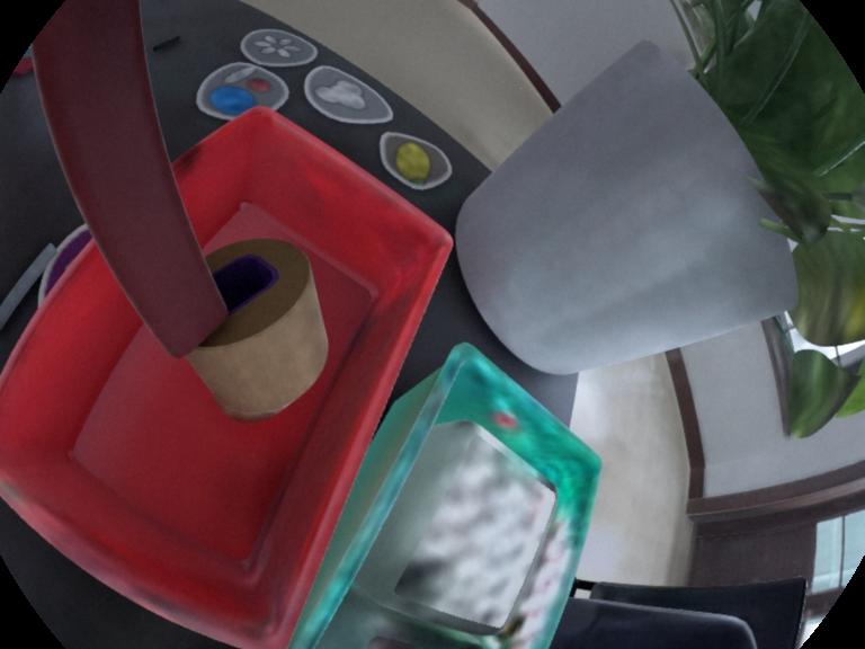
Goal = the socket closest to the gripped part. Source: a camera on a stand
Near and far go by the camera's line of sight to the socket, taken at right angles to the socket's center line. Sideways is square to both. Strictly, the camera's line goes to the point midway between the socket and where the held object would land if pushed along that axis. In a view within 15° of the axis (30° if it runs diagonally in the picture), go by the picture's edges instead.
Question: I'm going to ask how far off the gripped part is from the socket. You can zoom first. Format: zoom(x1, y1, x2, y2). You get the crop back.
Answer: zoom(0, 100, 490, 590)
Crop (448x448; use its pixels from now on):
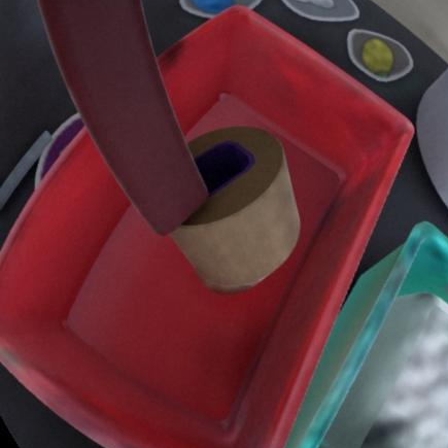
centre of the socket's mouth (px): (213, 167)
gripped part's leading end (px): (174, 203)
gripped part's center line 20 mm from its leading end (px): (136, 135)
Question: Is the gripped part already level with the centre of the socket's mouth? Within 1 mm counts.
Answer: yes
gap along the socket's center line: 0.7 mm
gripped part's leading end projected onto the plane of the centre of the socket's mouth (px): (175, 205)
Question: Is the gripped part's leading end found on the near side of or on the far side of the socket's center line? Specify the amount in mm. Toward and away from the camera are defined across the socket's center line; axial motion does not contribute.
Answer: 5.6 mm to the near side
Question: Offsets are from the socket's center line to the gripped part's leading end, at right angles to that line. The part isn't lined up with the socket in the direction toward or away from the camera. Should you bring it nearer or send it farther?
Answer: Farther
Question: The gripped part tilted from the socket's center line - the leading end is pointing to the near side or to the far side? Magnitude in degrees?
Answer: 1° to the far side
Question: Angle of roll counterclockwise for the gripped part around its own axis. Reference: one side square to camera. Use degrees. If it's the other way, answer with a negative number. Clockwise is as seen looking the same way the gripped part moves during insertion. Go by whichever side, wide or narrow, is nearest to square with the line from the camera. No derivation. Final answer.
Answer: 10
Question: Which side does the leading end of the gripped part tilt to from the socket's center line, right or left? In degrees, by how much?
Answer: 1° right
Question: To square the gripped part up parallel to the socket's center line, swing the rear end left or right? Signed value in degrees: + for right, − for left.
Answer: 1
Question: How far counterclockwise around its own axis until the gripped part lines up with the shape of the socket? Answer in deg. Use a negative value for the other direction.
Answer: -8
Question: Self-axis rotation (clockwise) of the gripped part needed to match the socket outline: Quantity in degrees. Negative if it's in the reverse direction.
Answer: 8
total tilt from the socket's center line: 2°
